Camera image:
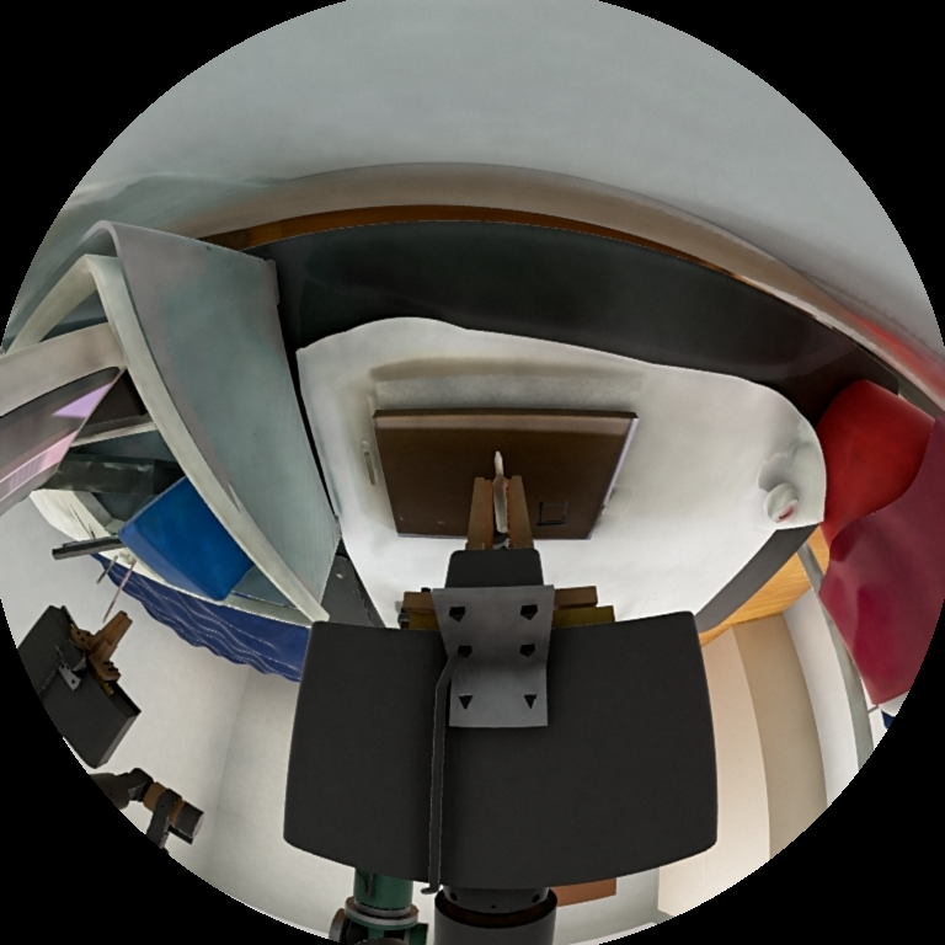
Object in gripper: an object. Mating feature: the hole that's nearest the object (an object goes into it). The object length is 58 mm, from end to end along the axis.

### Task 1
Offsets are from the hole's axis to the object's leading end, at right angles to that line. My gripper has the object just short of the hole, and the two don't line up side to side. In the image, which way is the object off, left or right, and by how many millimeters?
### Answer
Right, 5.5 mm
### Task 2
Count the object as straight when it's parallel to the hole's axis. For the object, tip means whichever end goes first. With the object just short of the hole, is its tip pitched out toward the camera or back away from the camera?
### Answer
Back away from the camera
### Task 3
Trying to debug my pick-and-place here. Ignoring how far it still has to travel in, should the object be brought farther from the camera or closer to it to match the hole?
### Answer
Farther
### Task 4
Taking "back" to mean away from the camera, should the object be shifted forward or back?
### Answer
back
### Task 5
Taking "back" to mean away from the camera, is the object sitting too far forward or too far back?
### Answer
too far forward
